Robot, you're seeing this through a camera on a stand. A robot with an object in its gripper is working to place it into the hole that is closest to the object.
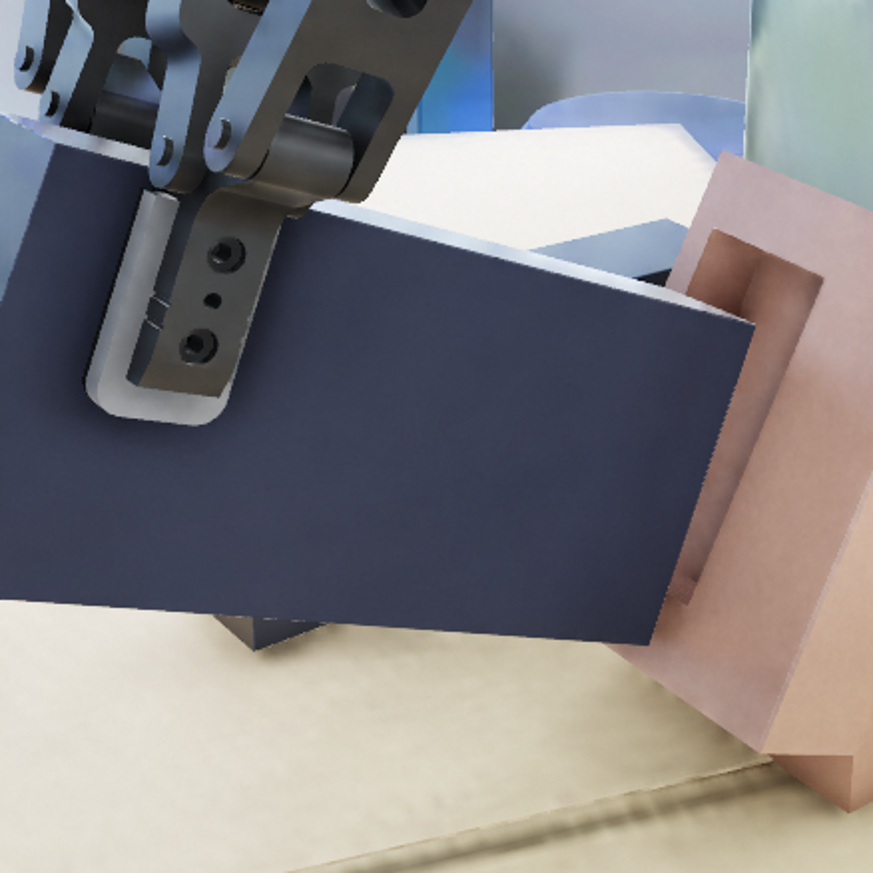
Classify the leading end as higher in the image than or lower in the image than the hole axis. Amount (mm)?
lower, 13.7 mm

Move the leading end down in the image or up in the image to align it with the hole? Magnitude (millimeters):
up, 13.7 mm

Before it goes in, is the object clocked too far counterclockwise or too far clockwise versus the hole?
counterclockwise

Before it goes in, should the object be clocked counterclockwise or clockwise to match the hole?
clockwise

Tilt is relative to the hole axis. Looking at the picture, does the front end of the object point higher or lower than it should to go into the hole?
higher

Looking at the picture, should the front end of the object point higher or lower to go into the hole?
lower

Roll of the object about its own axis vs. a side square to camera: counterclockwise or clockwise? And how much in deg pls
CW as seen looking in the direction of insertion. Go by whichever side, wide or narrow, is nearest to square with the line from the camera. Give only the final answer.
clockwise, 11 degrees

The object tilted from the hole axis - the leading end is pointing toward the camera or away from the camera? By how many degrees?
toward, 6 degrees

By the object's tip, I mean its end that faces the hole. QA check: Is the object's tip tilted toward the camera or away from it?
The tip is tilted 6° toward the camera.
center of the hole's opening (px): (700, 411)
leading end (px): (659, 462)
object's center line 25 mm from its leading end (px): (571, 447)
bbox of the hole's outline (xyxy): [582, 227, 825, 606]
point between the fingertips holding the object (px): (113, 349)
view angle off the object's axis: 51 degrees
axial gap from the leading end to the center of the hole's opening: 8.3 mm
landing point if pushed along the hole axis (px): (684, 467)
